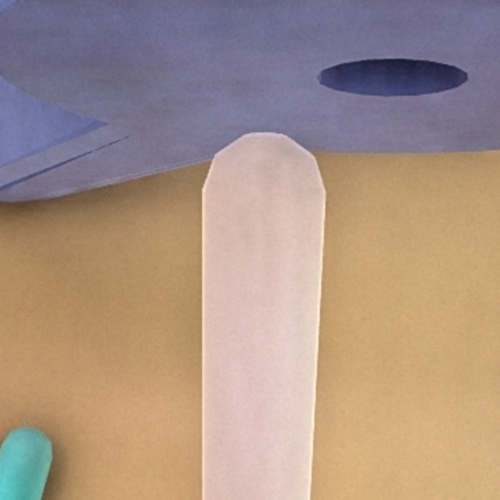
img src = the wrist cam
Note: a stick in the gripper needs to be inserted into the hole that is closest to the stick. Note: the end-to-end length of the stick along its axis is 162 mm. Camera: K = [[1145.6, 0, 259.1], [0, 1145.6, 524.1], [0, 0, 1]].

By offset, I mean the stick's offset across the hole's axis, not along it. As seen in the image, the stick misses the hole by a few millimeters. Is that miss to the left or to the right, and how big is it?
To the left, 7.9 mm
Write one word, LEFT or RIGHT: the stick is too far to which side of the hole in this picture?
LEFT
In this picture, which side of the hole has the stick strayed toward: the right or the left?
It has strayed toward the left.
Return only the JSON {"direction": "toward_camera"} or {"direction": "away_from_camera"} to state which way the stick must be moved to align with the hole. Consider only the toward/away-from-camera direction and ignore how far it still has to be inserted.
{"direction": "away_from_camera"}
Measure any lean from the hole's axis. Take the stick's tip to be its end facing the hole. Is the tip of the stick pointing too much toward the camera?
Yes
